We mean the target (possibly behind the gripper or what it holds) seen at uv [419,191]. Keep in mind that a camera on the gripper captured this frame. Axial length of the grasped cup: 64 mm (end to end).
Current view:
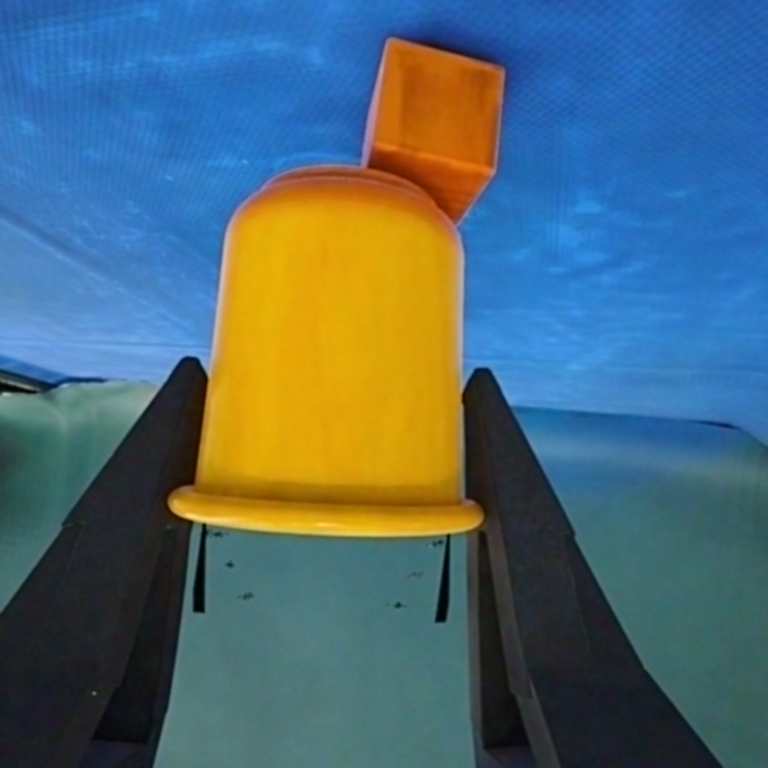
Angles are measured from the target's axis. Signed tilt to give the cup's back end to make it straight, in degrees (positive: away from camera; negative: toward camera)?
-4°
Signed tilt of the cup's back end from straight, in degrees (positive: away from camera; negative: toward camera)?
+4°
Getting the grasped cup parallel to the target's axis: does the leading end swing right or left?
Right
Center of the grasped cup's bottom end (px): [349, 211]
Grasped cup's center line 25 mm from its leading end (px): [341, 324]
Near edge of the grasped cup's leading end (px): [349, 164]
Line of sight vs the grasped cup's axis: 65°
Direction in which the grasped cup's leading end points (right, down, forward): [0.05, -0.99, 0.14]
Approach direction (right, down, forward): [0.12, -0.97, 0.20]
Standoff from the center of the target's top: 7.1 mm
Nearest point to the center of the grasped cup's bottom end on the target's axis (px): [416, 220]
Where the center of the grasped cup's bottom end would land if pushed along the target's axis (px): [353, 181]
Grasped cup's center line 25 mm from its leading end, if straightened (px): [332, 321]
